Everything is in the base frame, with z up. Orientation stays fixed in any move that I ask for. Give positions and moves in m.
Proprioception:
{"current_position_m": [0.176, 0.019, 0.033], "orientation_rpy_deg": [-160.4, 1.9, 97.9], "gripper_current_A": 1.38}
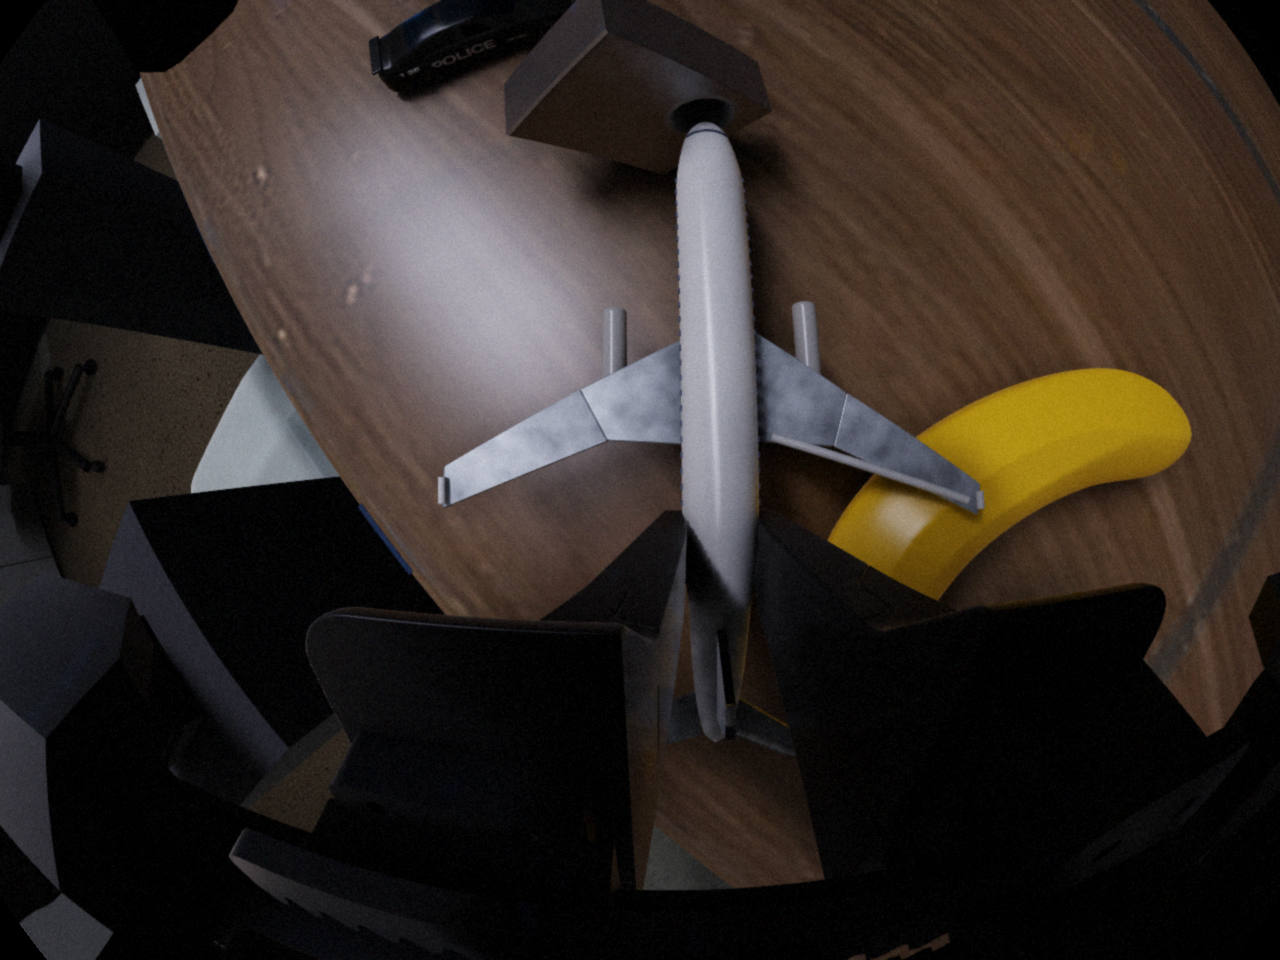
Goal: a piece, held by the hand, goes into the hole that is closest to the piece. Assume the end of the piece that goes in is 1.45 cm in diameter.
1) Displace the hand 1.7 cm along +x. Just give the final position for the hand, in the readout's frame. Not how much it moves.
[0.193, 0.019, 0.033]
